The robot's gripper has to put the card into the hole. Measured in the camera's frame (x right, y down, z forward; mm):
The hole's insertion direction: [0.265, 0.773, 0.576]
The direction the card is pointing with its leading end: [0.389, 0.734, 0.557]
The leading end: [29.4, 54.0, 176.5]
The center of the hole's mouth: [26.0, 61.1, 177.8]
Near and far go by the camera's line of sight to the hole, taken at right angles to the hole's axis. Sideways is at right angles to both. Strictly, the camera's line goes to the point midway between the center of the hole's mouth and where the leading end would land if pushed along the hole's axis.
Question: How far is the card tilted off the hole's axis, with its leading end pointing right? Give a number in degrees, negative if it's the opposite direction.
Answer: 8
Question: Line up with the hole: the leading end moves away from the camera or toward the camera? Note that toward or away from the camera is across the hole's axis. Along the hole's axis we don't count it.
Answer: Toward
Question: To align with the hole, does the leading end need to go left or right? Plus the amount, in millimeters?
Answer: Left, 5.3 mm
